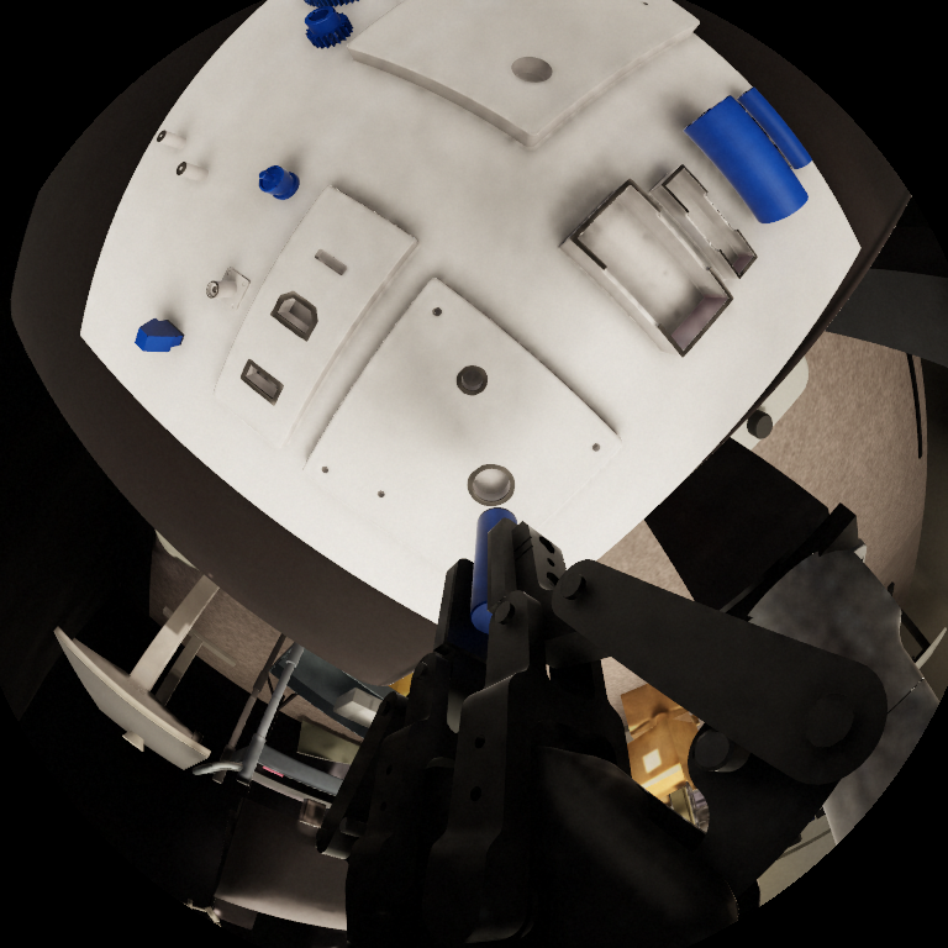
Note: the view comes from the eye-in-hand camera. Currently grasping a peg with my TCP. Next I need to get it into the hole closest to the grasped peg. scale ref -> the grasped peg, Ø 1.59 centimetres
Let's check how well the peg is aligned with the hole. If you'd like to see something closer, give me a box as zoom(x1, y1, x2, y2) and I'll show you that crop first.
zoom(420, 430, 550, 560)
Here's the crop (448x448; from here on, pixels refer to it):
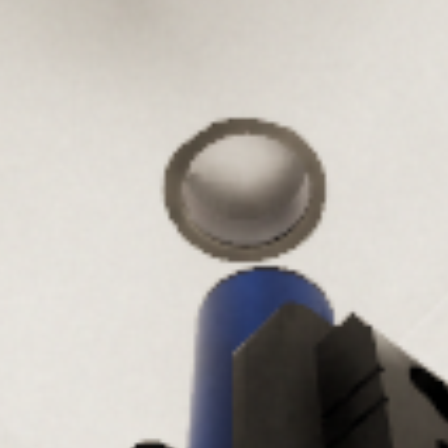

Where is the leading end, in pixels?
(265, 323)

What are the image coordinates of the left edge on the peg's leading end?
(196, 325)

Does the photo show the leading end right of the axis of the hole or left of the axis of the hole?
Right

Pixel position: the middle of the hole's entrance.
(246, 192)

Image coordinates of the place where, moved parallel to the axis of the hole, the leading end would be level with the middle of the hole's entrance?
(259, 207)

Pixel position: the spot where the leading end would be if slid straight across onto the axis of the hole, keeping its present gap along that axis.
(250, 306)

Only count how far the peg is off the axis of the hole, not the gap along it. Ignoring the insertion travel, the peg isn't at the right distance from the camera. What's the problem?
It's too far from the camera.
